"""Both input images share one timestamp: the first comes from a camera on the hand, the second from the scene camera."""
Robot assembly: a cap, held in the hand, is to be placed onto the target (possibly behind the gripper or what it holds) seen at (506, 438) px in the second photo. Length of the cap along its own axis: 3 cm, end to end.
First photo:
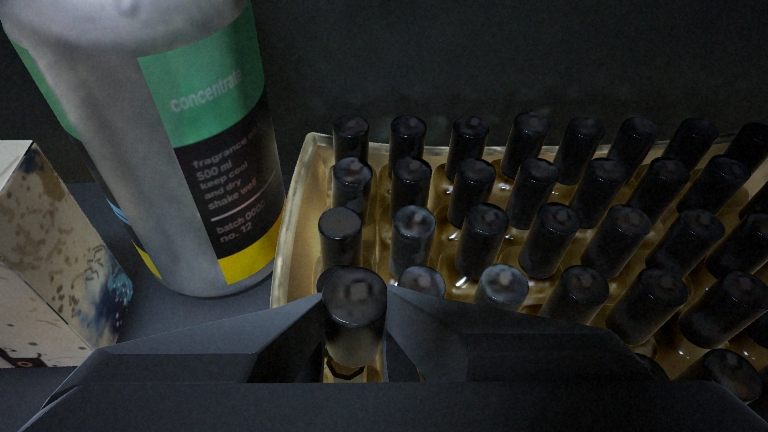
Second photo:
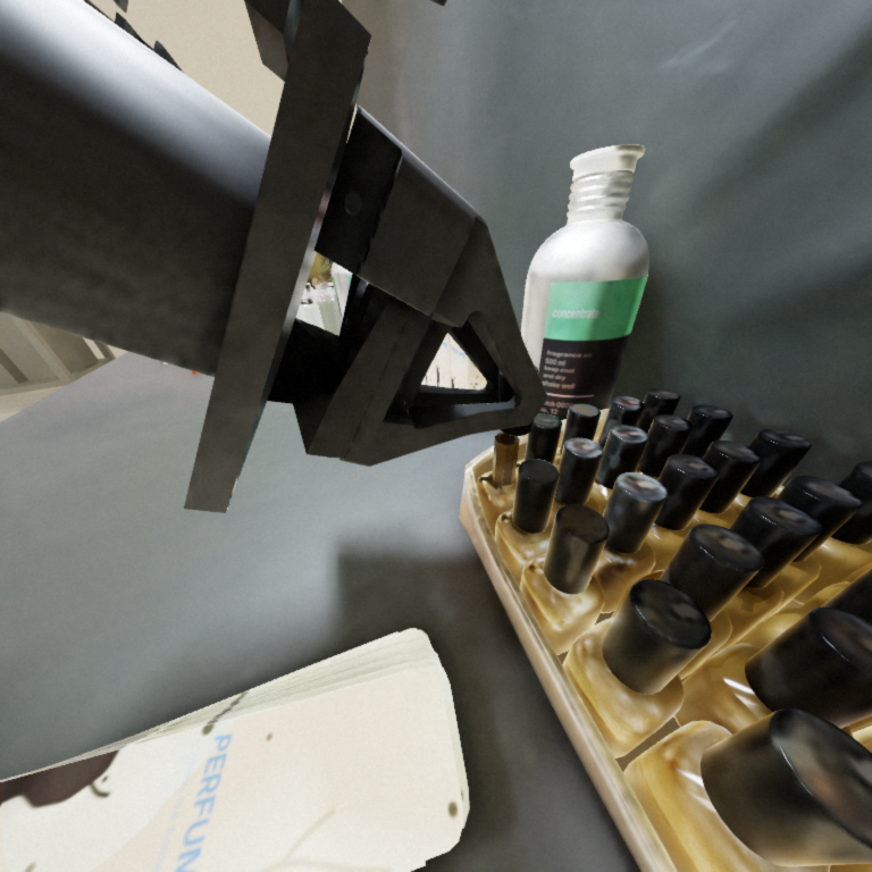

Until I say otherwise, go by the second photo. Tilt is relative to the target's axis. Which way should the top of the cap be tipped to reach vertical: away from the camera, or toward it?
away
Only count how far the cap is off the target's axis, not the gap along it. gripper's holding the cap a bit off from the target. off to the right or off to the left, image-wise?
to the right
